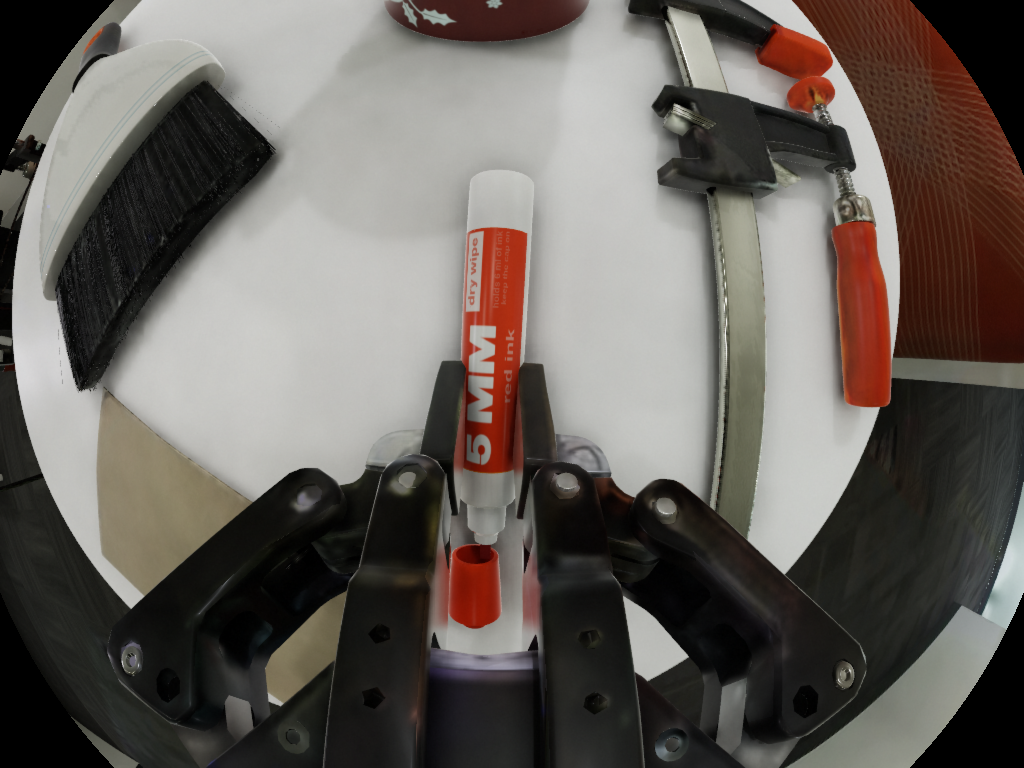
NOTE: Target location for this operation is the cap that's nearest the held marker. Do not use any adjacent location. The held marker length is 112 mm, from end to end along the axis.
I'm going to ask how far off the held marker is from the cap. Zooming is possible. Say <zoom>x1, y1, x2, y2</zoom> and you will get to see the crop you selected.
<zoom>430, 470, 550, 590</zoom>
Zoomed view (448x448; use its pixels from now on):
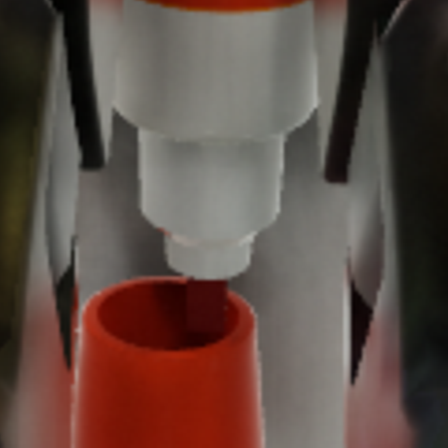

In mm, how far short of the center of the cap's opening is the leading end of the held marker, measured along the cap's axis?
0.6 mm

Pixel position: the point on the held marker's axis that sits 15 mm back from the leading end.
(210, 165)

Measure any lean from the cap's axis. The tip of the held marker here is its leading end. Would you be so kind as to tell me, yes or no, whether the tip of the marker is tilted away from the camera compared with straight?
Yes

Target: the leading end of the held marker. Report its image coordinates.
(206, 321)

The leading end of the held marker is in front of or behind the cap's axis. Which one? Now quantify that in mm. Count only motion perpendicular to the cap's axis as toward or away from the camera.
2.1 mm in front

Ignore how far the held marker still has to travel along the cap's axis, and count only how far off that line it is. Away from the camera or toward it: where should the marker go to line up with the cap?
Away from it

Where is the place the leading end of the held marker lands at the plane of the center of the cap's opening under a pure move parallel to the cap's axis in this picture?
(206, 328)

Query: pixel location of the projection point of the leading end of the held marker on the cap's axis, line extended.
(168, 308)

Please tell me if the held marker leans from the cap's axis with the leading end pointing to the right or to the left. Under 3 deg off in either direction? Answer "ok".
ok

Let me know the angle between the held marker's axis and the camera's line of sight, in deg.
58
